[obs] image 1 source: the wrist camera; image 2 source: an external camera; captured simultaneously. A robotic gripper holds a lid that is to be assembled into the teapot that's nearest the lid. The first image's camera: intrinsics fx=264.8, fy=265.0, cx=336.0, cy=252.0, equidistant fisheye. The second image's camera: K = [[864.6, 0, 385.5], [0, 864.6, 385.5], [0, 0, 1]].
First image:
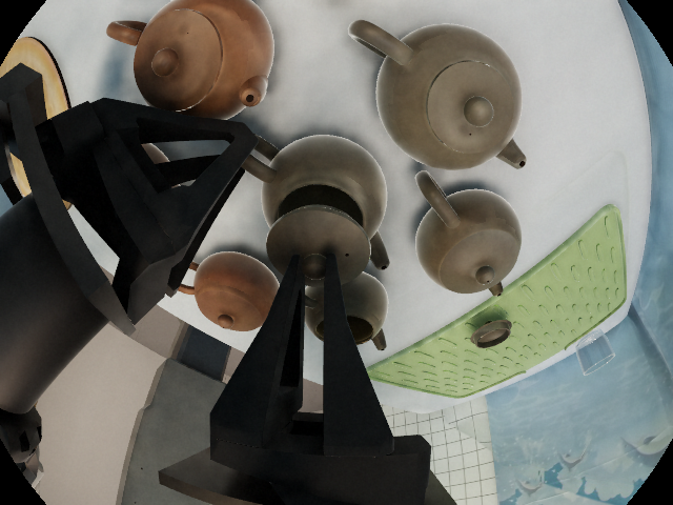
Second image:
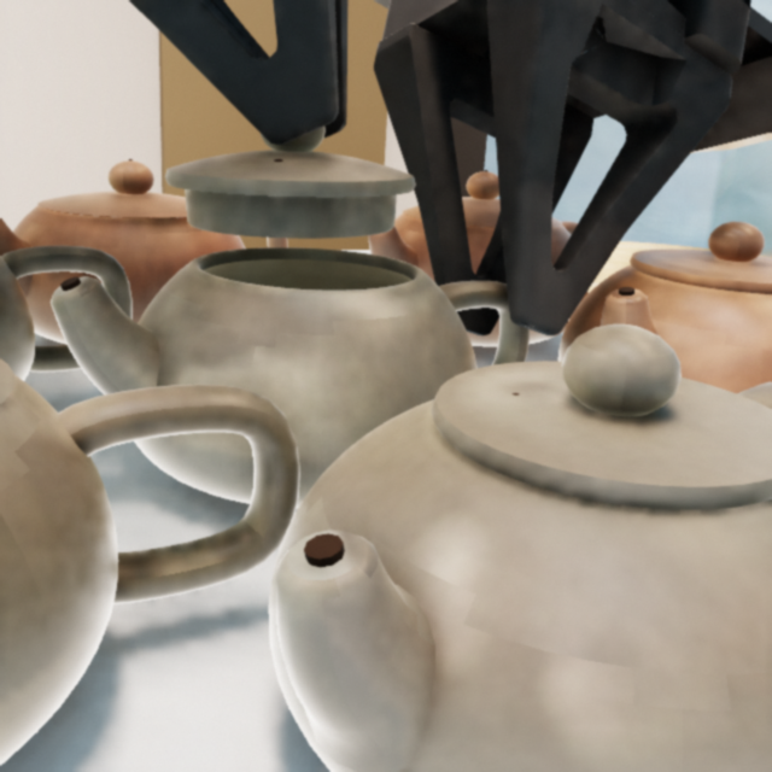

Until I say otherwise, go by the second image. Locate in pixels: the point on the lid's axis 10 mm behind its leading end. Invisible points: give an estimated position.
x=292, y=176
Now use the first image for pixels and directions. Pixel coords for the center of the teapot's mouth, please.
x=319, y=223
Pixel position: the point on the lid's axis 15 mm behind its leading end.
x=316, y=260
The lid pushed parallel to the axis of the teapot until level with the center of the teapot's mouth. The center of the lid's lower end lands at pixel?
x=320, y=229
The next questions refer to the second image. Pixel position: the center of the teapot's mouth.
x=309, y=268
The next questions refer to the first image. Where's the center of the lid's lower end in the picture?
x=319, y=239
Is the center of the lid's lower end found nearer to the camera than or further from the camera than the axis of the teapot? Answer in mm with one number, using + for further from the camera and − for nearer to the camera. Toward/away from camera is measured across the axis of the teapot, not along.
3.9
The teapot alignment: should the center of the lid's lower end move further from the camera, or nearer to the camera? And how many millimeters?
3.9 mm nearer
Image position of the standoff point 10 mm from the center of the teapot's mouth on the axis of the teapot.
x=318, y=234
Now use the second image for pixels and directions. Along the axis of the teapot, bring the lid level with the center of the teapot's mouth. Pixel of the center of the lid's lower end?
x=291, y=266
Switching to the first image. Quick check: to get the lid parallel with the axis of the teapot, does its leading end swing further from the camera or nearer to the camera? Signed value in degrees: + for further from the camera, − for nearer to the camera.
1
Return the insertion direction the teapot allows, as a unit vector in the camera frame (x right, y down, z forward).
[0.04, -0.66, 0.75]
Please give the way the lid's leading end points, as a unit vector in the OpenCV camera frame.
[0.04, -0.68, 0.73]
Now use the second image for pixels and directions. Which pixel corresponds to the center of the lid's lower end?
x=292, y=224
